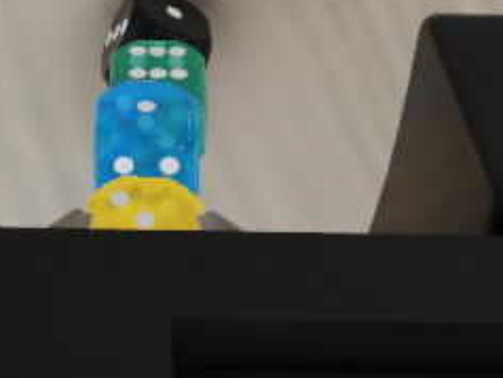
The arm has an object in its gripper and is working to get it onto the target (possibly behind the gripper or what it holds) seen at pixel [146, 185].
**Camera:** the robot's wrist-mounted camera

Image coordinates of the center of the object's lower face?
[143, 211]
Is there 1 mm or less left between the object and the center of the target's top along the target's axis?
No
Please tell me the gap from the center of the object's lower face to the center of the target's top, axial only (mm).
7 mm
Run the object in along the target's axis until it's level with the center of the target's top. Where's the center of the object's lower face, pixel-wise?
[142, 173]
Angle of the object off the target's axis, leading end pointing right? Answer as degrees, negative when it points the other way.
1.1
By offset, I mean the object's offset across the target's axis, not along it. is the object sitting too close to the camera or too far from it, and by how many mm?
too close to the camera, 2 mm
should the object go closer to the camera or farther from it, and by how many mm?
farther from the camera, 2 mm
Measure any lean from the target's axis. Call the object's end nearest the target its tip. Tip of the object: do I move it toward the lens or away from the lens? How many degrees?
Away from the lens, 12.8°
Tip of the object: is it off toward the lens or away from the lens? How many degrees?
Toward the lens, 12.8°
